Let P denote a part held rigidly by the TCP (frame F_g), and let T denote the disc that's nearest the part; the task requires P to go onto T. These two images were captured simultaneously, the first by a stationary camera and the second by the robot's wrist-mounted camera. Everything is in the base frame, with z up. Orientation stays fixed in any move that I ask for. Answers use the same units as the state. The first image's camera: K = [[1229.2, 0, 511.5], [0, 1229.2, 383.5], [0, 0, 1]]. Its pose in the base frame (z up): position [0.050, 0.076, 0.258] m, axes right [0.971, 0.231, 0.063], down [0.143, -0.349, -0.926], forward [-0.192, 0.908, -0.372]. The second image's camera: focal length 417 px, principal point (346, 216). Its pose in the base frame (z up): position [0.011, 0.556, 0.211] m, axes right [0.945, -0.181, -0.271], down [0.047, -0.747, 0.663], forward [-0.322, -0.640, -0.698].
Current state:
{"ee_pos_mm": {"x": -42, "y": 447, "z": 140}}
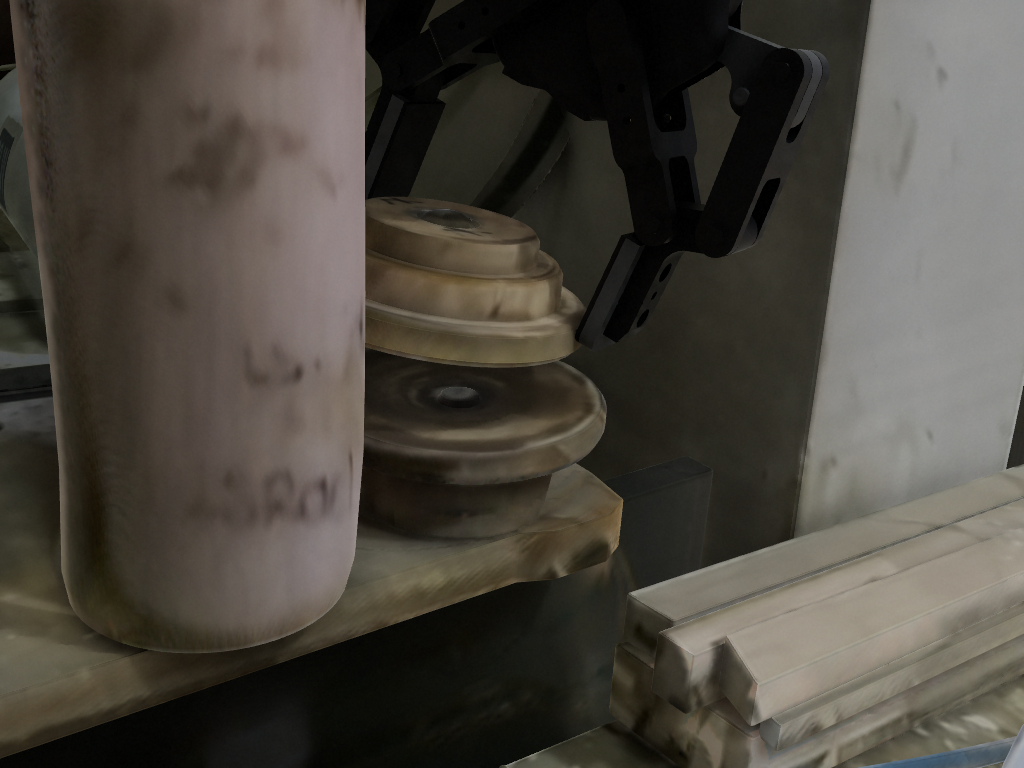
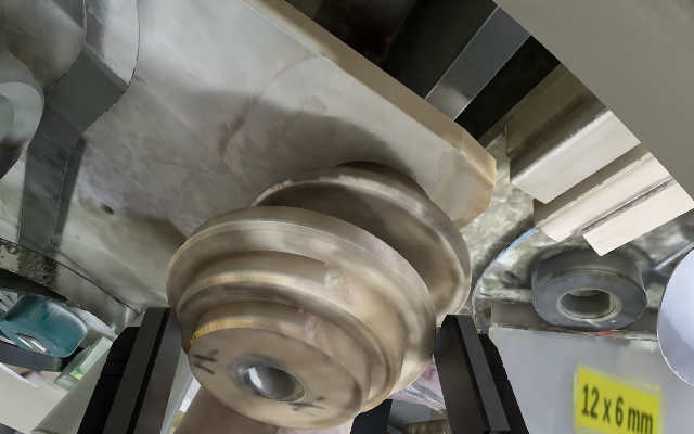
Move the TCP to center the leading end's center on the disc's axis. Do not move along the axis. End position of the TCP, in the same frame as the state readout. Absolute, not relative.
{"x": -31, "y": 443, "z": 140}

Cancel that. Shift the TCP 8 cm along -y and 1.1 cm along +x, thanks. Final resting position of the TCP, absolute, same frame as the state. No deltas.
{"x": -31, "y": 367, "z": 140}
